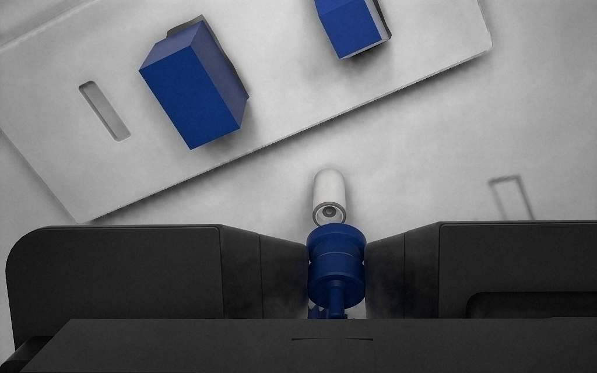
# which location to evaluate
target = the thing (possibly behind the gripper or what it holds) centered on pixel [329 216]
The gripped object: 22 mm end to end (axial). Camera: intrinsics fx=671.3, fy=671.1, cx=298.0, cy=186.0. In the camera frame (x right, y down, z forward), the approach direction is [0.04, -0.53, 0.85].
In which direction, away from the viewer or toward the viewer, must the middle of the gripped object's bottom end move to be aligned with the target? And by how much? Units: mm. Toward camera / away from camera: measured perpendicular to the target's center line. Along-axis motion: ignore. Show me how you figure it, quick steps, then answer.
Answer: Leading end at [336, 242], target at [329, 216]
Gap along the axis ≈ 8.5 mm
Pushed straight on, it lands at [336, 222]
Its miss has a component of 5.4 px away from the viewer
Scale that way ≈ 3.29 px/mm
Offset = 5.4 / 3.29 = 1.6 mm
Answer: Toward, 1.6 mm
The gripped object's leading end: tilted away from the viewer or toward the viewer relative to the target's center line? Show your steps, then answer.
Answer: Leading end at [336, 242]
20 mm back along its center line: [336, 310]
If it were straight, that would be at [337, 299]
The difference has a component of 12.4 px away from the viewer
At about 3.49 px/mm, that's 12.4 / 3.49 = 3.6 mm
Its back end leans asin(3.6 / 20) = 10° that way, so its leading end points toward the viewer
Answer: Toward
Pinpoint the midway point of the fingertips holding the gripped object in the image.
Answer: [340, 262]
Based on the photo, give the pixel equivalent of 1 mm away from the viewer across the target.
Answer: 3.3
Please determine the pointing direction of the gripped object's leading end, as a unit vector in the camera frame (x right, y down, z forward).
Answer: [0.04, -0.67, 0.74]
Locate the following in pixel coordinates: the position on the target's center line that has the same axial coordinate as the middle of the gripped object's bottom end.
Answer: [329, 237]
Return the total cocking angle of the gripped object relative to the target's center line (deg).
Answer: 10°
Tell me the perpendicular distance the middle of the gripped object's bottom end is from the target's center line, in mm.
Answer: 2.3 mm
